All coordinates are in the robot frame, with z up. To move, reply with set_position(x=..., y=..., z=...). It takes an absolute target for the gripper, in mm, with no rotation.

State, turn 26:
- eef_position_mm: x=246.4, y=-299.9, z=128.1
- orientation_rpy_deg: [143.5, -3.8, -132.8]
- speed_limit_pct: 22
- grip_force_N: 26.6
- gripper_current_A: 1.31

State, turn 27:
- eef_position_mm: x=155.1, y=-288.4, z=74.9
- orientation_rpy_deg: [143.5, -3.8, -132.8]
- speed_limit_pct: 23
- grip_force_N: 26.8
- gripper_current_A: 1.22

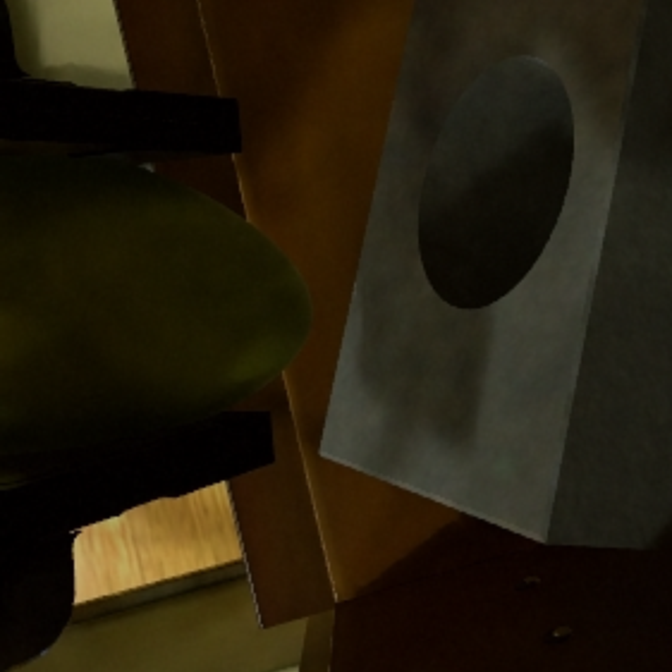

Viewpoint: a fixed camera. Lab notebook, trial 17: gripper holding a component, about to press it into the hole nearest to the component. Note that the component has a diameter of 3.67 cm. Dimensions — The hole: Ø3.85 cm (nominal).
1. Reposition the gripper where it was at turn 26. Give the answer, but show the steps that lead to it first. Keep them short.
Now at x=155.1, y=-288.4, z=74.9
Move by x=91.3, y=-11.5, z=53.2
x: 155.1 + 91.3 = 246.4
y: -288.4 - 11.5 = -299.9
z: 74.9 + 53.2 = 128.1
=> set_position(x=246.4, y=-299.9, z=128.1)
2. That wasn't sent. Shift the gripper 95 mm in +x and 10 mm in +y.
set_position(x=250.1, y=-278.4, z=74.9)
